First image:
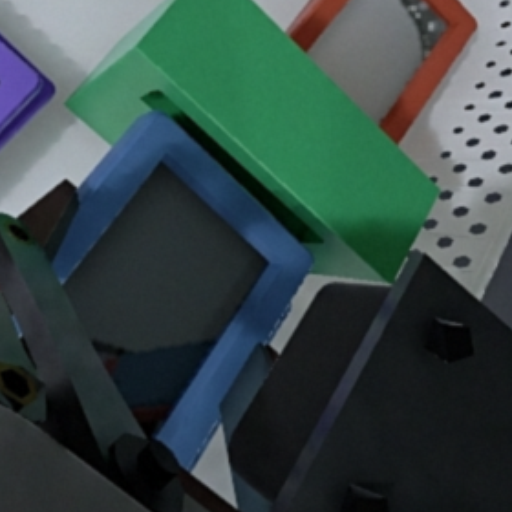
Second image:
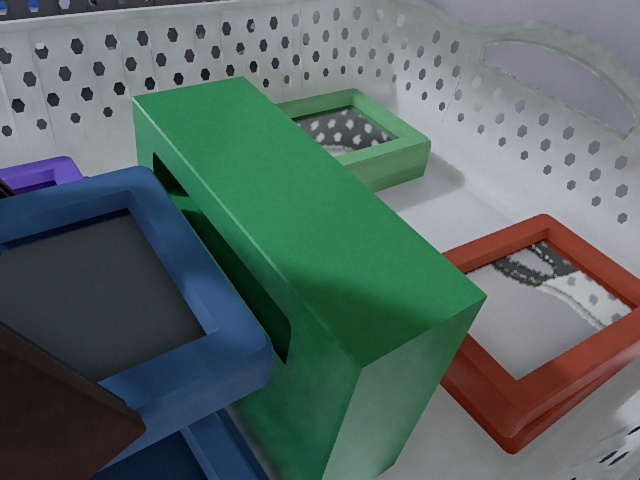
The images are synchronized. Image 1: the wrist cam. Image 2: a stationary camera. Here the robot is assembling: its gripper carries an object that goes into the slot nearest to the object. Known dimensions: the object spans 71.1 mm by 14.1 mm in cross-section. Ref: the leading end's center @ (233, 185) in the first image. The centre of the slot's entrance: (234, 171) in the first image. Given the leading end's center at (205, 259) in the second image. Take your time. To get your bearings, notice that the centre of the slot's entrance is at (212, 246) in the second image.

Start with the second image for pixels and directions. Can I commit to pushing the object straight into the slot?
Not yet. Move the object 2.5 mm toward the top of the picture and 1.2 mm away from the viewer. Then guide it straight in.
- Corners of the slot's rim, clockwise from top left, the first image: (139, 98), (157, 87), (328, 244), (299, 242)
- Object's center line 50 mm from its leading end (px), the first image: (134, 322)
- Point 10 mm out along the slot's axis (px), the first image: (216, 196)
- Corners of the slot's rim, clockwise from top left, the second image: (151, 148), (293, 325), (285, 365), (154, 190)
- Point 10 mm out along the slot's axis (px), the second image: (176, 259)
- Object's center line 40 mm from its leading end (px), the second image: (39, 318)
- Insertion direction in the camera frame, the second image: [0.80, -0.32, 0.52]
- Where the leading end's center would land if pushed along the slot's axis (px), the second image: (217, 255)
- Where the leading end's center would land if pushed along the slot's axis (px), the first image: (239, 177)
